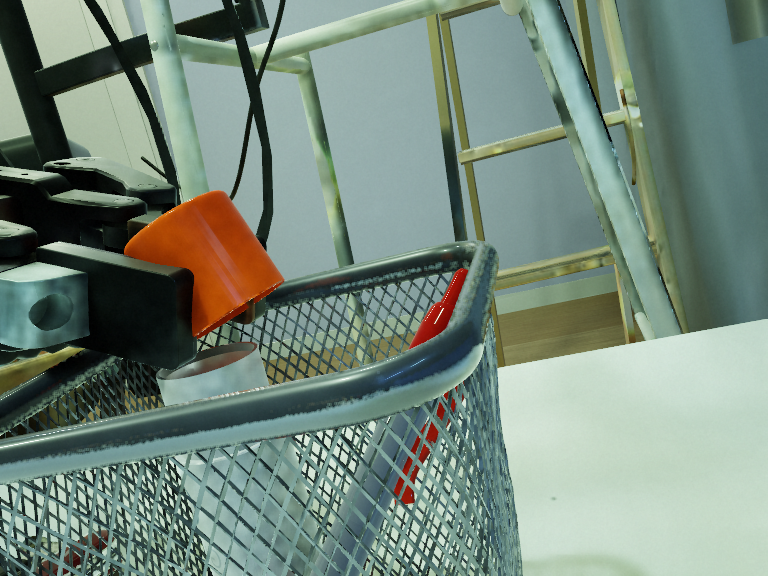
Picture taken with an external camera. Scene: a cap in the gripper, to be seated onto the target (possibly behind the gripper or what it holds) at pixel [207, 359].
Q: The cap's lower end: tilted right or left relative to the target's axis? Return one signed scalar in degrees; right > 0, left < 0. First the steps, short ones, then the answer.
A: Lower end at (235, 312)
20 mm back along its center line: (187, 239)
If it were straight, that would be at (210, 228)
The difference has a component of 25.3 px left
At about 4.52 px/mm, that's 25.3 / 4.52 = 5.6 mm
Its upper end leans asin(5.6 / 20) = 16° that way, so its lower end points right
So: 16
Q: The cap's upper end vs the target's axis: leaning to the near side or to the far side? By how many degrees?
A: Far side, 13°
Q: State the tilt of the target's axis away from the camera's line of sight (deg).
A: 78°
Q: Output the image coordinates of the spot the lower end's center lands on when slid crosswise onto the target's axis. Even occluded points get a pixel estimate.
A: (196, 324)
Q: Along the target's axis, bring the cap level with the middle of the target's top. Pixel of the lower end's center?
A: (245, 347)
